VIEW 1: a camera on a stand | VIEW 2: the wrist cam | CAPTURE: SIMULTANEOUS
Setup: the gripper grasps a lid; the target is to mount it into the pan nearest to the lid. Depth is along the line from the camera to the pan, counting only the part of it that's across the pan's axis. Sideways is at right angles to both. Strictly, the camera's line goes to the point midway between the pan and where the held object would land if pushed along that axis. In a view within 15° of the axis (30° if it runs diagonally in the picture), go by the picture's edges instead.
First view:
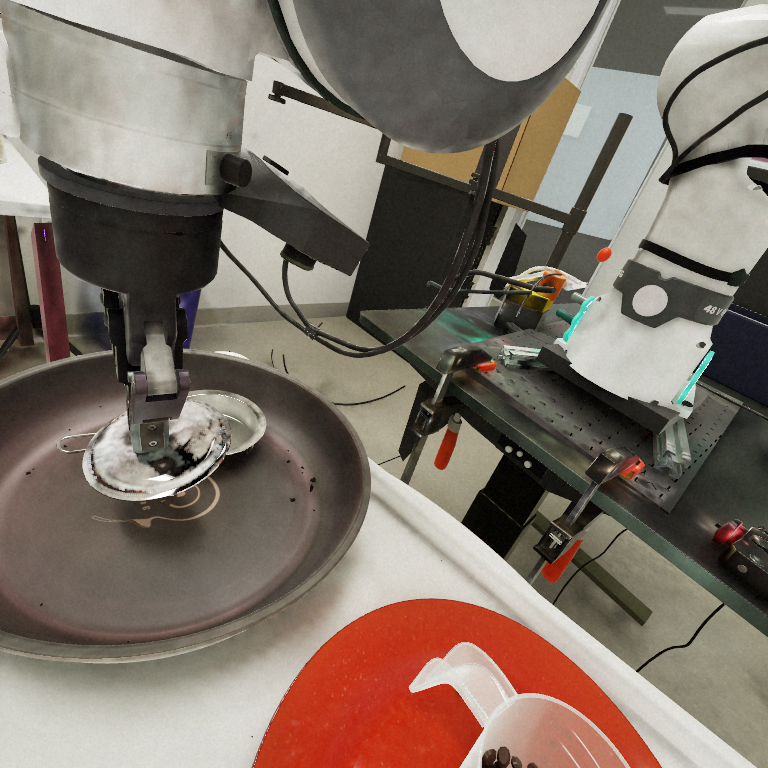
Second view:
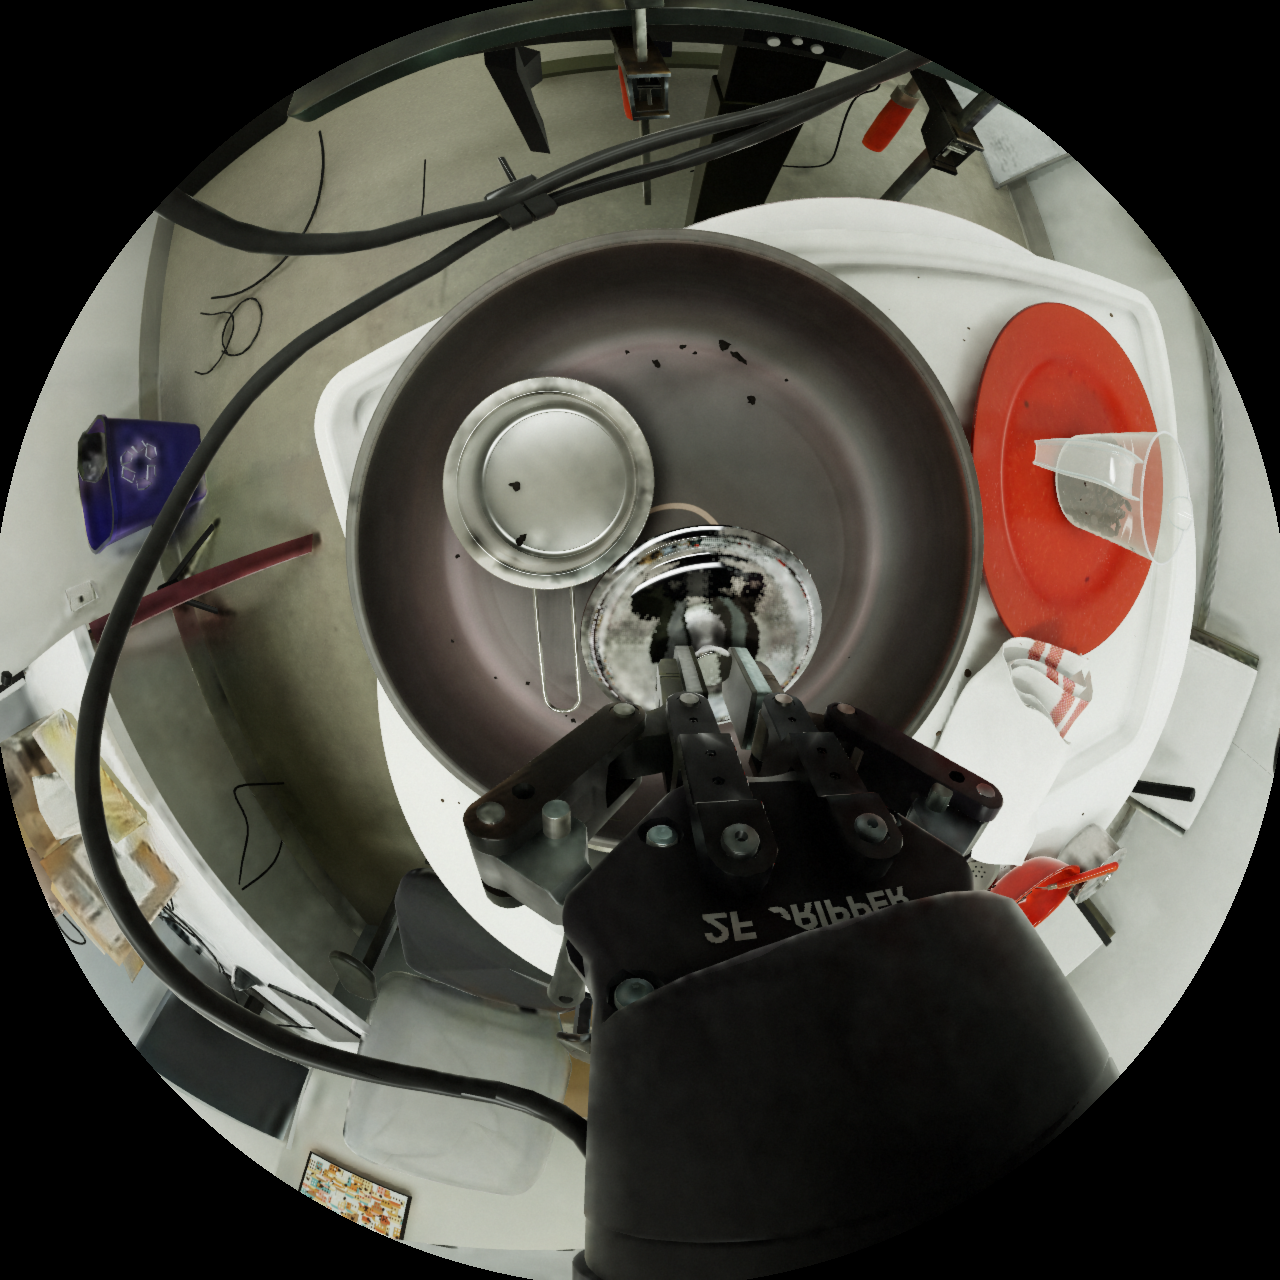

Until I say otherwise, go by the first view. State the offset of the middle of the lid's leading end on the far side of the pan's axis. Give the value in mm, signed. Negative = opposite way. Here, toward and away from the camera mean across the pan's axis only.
-14.4

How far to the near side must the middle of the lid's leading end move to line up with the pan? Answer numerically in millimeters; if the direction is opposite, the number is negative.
-14.4

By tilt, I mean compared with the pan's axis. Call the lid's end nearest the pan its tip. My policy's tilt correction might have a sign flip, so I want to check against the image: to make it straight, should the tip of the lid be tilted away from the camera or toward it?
The tip should be tilted toward the camera.

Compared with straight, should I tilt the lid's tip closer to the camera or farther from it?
Closer to the camera.

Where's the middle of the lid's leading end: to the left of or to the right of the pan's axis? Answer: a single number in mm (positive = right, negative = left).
-13.6

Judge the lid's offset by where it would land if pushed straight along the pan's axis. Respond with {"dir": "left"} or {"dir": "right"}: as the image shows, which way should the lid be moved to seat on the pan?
{"dir": "right"}
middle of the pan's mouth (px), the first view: [181, 445]
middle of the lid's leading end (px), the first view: [161, 444]
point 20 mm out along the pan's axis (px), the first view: [182, 425]
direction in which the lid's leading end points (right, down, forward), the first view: [-0.10, 0.76, 0.64]
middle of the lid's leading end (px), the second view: [704, 640]
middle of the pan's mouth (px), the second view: [676, 589]
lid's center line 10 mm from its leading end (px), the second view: [708, 655]
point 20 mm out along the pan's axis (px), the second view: [679, 604]
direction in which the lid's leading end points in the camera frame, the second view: [-0.03, -0.58, 0.81]
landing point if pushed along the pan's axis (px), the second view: [700, 628]
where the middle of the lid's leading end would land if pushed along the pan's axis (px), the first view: [161, 458]
